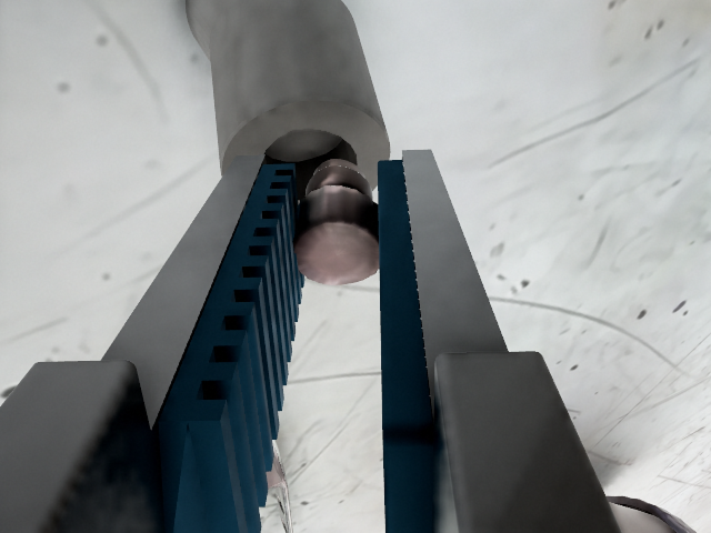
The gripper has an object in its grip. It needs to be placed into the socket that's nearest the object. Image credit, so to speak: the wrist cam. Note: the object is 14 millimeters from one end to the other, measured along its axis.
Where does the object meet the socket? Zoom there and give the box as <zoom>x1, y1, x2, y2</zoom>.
<zoom>110, 0, 480, 370</zoom>
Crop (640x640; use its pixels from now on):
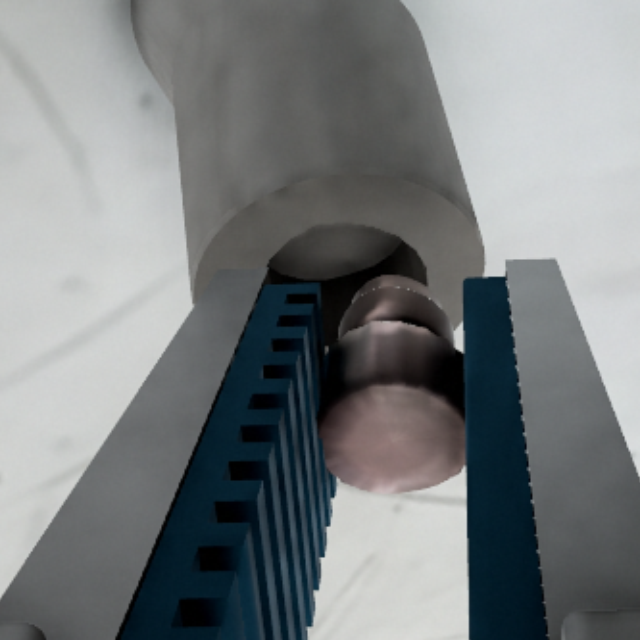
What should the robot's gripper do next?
Tilt the object's back end 10 degrees to the right and 9 degrees further from the camera, pivoting on its leading end. Move the object 4 mm to the left and 5 mm further from the camera. Then slide it straight in.
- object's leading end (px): (395, 311)
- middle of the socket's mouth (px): (341, 288)
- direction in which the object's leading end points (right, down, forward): [0.01, -0.72, 0.69]
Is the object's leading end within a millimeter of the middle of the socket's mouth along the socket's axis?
no
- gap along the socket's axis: 8 mm
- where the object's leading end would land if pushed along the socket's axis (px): (379, 236)
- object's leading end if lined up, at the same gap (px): (355, 362)
